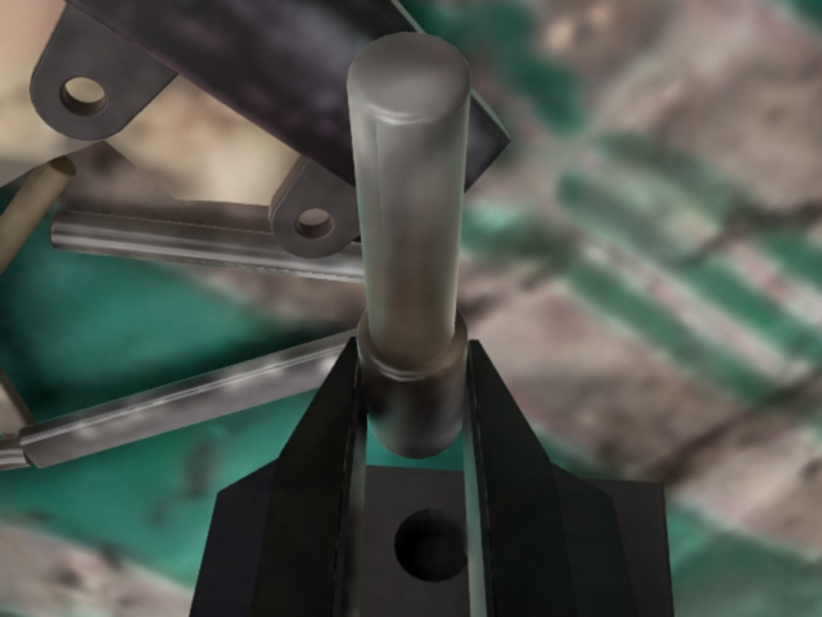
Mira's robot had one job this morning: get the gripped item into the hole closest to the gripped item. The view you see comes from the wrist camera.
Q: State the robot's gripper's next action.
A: Swing the gripped item's back end 6.1 degrees further from the camera, pivoting on its leading end. Move the gripped item 2 mm to the right and 2 mm further from the camera. Then guide it straight in.
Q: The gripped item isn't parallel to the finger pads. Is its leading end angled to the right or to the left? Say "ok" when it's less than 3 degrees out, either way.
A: ok
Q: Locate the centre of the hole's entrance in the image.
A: (433, 544)
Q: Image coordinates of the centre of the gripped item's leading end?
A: (416, 418)
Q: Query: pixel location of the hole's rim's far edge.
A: (432, 507)
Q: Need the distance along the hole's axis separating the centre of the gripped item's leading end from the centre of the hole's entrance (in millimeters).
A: 46 mm
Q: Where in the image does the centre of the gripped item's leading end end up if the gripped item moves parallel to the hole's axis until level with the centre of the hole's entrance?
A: (421, 558)
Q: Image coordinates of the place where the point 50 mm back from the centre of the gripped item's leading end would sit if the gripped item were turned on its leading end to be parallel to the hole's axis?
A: (406, 123)
